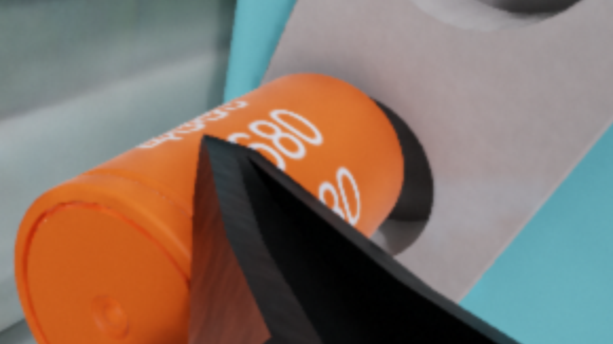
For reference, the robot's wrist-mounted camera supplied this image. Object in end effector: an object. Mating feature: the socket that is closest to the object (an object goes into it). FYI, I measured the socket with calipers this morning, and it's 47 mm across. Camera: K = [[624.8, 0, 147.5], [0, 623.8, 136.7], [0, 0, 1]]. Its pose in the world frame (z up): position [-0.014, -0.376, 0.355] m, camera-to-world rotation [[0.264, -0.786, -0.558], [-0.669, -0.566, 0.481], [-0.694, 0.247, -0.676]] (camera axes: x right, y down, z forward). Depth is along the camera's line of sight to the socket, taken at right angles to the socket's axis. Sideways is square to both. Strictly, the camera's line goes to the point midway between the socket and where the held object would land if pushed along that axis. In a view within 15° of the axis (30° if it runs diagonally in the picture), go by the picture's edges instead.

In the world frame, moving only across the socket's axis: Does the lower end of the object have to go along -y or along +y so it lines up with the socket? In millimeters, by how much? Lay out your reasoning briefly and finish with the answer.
Move toward the bottom of the picture ≈ 7.9 mm, along [-0.45, -0.89, 0.00]
Move to the far side ≈ -1.7 mm, along [-0.89, 0.45, 0.00]
y: 7.9 × -0.89 + -1.7 × 0.45 = -7.8 mm
=> 7.8 mm -y
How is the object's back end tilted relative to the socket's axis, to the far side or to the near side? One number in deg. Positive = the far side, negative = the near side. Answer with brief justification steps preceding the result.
Leading end at [313, 157]
50 mm back along its center line: [215, 234]
If it were straight, that would be at [190, 222]
The difference has a component of 14.6 px to the near side
At about 3.36 px/mm, that's 14.6 / 3.36 = 4.3 mm
Its back end leans asin(4.3 / 50) = 5° that way, so its leading end points to the far side
=> -5
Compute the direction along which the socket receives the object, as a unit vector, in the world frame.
[0.00, 0.00, -1.00]
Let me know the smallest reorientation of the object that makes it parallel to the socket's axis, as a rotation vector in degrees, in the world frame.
[-7, -2, 0]
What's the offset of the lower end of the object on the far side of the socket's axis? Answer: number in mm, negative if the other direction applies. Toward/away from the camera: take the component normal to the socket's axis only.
1.7
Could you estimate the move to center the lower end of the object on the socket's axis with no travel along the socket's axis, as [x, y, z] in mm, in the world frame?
[-2.0, -7.8, 0.0]
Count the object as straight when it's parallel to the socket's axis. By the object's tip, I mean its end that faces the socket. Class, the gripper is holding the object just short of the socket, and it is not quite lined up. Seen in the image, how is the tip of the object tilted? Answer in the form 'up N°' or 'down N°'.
up 5°
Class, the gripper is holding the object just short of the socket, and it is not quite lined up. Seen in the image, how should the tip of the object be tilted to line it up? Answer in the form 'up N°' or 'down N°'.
down 5°
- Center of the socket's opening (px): [341, 177]
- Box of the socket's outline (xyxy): [265, 89, 433, 262]
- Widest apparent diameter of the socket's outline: 185 px
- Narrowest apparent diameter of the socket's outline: 154 px
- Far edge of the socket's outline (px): [279, 210]
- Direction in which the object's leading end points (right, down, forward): [0.60, -0.29, 0.75]
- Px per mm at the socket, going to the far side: 3.3
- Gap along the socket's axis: 3.5 mm
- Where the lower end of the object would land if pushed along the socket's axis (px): [320, 154]
